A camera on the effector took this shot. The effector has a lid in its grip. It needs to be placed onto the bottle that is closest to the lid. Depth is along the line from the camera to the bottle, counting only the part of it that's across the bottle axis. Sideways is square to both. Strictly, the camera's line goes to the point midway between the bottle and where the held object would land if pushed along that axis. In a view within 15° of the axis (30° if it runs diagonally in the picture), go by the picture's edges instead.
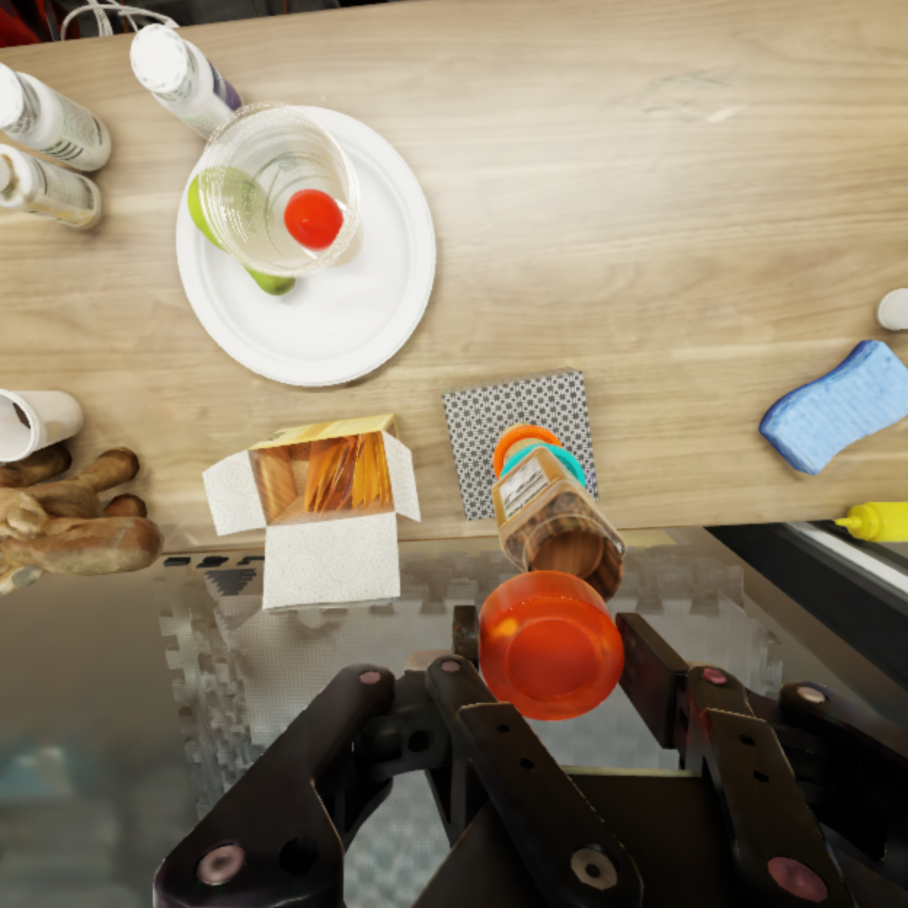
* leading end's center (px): [543, 631]
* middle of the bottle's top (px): [574, 571]
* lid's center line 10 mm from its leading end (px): [549, 650]
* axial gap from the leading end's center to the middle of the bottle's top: 34 mm
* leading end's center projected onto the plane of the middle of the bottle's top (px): [530, 581]
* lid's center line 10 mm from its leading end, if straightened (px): [548, 650]
